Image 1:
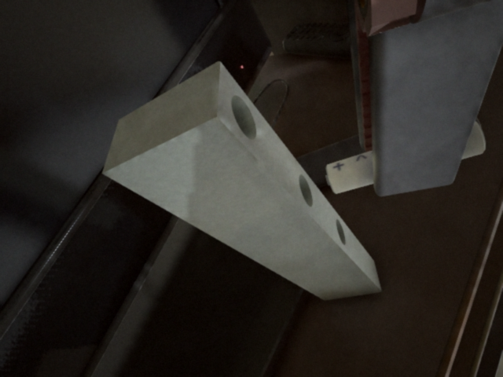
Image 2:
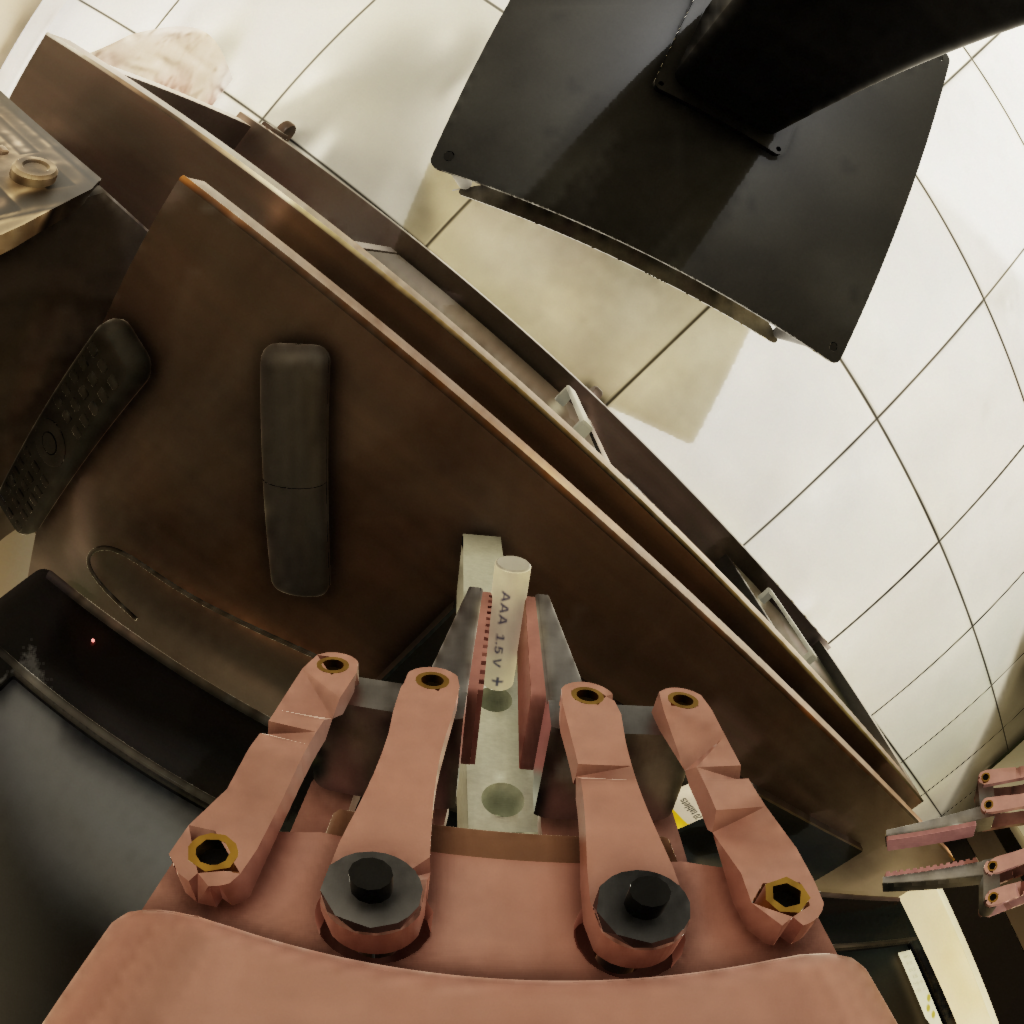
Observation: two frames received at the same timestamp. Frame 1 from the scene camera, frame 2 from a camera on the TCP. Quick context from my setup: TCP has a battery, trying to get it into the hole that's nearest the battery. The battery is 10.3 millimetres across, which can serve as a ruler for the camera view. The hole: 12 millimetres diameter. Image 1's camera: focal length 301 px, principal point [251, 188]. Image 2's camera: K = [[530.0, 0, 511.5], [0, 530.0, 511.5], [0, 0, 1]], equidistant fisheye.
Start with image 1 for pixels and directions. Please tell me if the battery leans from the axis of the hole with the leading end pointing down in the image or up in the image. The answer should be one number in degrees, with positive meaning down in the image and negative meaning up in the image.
-1
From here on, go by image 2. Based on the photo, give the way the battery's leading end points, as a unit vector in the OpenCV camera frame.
[-0.12, 0.93, 0.35]
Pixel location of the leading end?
[496, 684]
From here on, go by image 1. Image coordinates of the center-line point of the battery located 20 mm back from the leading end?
[389, 162]
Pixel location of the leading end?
[327, 180]
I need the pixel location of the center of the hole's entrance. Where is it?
[306, 190]
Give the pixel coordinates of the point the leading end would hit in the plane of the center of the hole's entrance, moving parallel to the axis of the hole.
[304, 187]
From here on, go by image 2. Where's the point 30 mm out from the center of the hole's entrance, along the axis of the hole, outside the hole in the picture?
[506, 629]
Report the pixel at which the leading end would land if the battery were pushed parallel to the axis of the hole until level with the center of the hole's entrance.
[493, 702]
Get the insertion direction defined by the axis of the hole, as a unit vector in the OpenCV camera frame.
[-0.14, 0.90, 0.41]
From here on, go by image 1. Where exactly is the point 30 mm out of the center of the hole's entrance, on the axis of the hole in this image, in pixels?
[395, 162]
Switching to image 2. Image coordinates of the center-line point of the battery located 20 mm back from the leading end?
[503, 633]
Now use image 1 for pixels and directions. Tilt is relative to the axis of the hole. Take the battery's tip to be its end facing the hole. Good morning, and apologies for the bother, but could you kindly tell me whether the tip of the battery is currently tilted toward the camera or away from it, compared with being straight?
Toward
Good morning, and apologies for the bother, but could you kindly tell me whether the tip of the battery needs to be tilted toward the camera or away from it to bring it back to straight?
Away
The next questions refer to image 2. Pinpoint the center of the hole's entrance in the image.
[494, 699]
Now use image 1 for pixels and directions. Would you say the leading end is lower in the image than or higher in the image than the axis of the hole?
Higher
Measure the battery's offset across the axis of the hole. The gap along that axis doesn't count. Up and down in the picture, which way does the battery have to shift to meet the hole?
Down
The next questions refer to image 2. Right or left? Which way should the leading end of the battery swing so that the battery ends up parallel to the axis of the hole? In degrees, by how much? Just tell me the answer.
1° left
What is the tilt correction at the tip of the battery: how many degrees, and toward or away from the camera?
3° away from the camera
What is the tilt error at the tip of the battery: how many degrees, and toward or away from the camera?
3° toward the camera
